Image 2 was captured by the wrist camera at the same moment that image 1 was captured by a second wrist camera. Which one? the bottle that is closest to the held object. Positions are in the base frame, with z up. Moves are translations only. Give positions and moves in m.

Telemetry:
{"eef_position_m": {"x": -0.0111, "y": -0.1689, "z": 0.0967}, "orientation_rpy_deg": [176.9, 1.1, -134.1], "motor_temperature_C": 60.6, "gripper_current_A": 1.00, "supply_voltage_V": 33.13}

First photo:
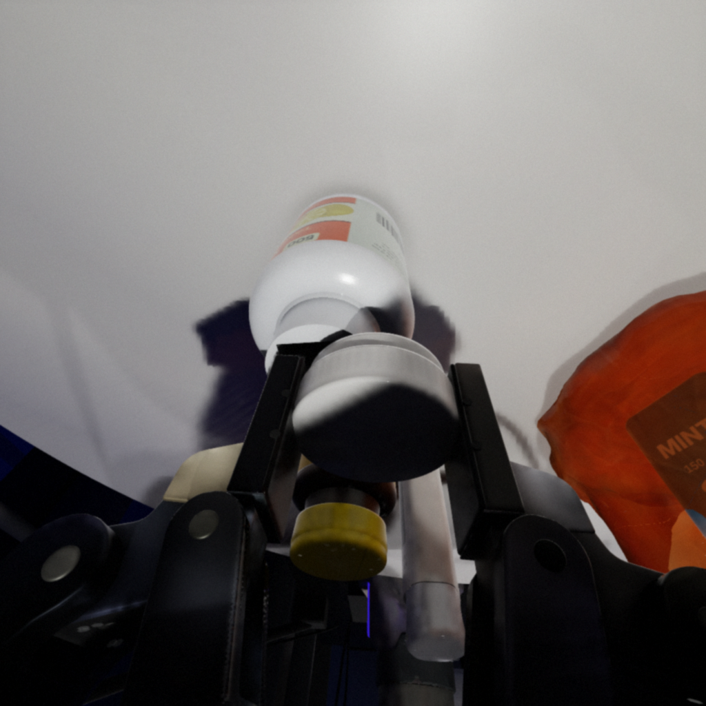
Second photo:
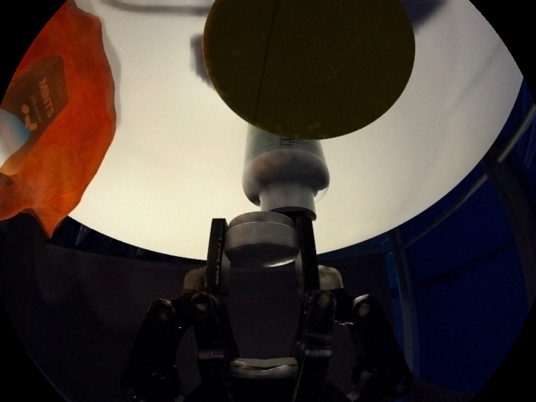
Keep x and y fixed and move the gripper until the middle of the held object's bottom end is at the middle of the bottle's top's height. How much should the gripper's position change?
{"x": 0.0000, "y": 0.0000, "z": -0.0048}
